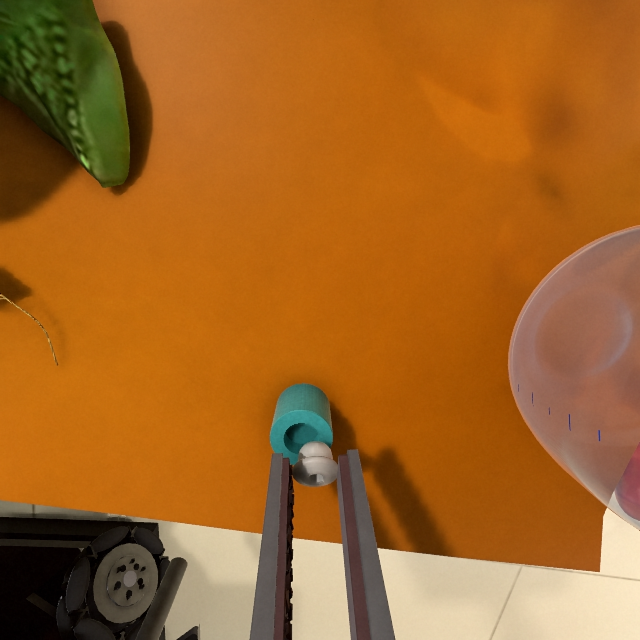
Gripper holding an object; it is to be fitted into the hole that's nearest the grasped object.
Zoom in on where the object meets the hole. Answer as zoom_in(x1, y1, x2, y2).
zoom_in(260, 400, 370, 510)
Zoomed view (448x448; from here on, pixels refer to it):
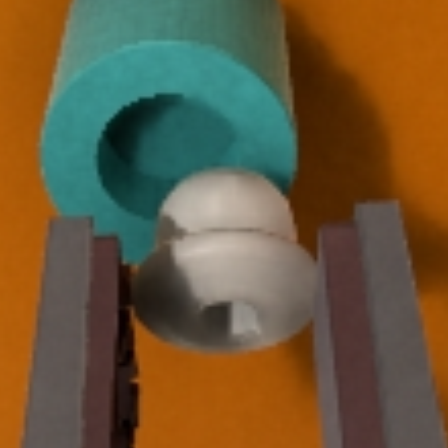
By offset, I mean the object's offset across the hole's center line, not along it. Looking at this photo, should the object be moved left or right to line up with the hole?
It should be moved left.
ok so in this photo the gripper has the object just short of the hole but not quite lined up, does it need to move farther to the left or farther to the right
farther to the left
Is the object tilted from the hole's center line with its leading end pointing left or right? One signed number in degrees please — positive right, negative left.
-1.8
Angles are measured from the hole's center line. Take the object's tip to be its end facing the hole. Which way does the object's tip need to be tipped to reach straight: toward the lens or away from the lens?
Away from the lens, by 21.0°.
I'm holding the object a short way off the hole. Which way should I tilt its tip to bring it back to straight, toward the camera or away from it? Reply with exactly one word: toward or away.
away
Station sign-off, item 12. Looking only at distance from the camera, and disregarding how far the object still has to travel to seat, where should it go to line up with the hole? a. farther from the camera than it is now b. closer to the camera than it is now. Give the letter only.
b
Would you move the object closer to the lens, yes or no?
Yes
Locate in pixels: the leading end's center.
(224, 198)
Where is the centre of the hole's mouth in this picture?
(168, 159)
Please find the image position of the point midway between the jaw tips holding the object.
(226, 280)
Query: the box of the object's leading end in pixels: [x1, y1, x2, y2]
[161, 160, 286, 234]
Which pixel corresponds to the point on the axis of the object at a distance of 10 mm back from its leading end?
(227, 301)
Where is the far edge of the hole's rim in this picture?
(167, 222)
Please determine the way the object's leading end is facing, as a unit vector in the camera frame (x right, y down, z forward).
[-0.04, -0.57, 0.82]
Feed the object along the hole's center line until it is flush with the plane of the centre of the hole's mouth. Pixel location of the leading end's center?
(223, 182)
